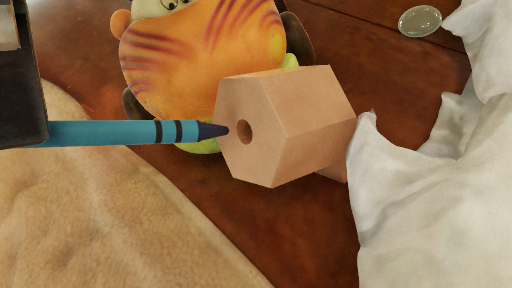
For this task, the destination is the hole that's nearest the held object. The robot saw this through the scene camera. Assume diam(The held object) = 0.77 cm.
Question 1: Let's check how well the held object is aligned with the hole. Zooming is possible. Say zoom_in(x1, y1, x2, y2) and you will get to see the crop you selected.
zoom_in(150, 60, 300, 210)
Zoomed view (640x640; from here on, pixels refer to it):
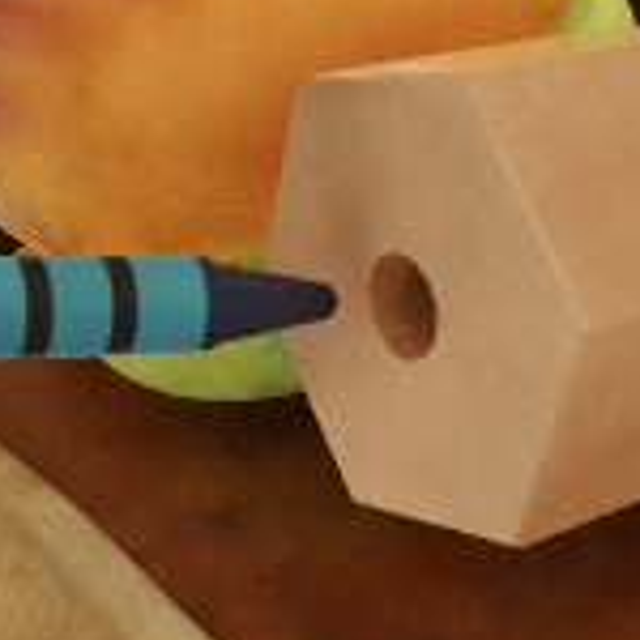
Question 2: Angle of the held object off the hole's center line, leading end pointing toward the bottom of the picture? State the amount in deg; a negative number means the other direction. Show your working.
Leading end at (334, 301)
20 mm back along its center line: (97, 305)
If it were straight, that would be at (121, 356)
The difference has a component of 56.4 px toward the top of the picture
At about 13.15 px/mm, that's 56.4 / 13.15 = 4.3 mm
Its rear end leans asin(4.3 / 20) = 12° that way, so its leading end points toward the bottom of the picture
So: 12
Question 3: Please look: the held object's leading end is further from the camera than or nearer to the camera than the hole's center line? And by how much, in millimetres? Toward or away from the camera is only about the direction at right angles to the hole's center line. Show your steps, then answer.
Leading end at (334, 301), hole at (402, 307)
Gap along the axis ≈ 2.2 mm
Pushed straight in, it lands at (355, 295)
Its miss has a component of 42.1 px further from the camera
Scale that way ≈ 7.06 px/mm
Offset = 42.1 / 7.06 = 6.0 mm
So: Further, 6.0 mm
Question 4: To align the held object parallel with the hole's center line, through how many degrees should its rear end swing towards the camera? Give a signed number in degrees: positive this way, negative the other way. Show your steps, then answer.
If it were straight, the held object would be seen about 56° from end-on
It's seen about 66° from end-on
Its rear end leans 66 - 56 = 10° further from the camera, so its leading end points nearer to the camera
So: 10
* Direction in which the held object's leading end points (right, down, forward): [0.88, -0.03, 0.47]
